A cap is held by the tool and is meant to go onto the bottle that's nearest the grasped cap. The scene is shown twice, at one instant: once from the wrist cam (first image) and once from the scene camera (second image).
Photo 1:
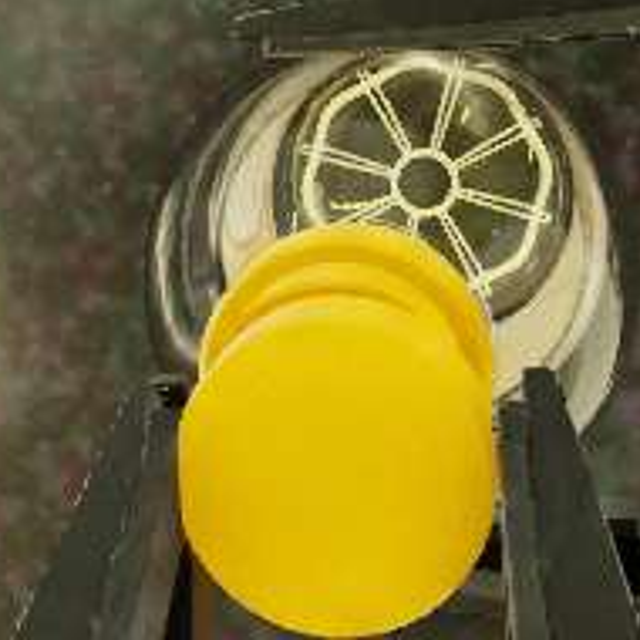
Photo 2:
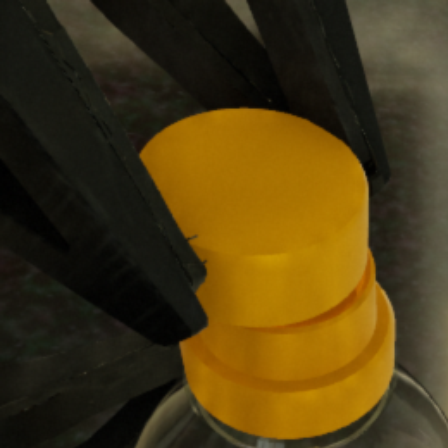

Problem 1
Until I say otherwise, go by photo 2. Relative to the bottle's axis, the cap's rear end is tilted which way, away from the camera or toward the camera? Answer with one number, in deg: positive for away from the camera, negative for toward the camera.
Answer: -1

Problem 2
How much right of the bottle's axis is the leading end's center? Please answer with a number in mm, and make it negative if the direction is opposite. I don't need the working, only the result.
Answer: -3

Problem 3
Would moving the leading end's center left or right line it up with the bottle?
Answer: right

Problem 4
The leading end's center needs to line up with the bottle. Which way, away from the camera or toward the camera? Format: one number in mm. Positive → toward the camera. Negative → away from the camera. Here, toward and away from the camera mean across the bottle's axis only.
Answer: 2

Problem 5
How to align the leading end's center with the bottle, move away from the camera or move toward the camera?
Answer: toward
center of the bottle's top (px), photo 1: (332, 406)
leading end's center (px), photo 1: (342, 444)
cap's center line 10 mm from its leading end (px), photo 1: (332, 472)
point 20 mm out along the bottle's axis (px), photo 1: (309, 464)
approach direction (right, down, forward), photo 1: [0.18, -0.05, 0.98]
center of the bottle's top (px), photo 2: (284, 264)
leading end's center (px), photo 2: (260, 248)
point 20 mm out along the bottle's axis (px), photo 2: (274, 145)
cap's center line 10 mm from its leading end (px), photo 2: (254, 191)
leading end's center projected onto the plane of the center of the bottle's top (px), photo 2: (261, 256)
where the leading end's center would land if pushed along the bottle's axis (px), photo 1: (344, 440)
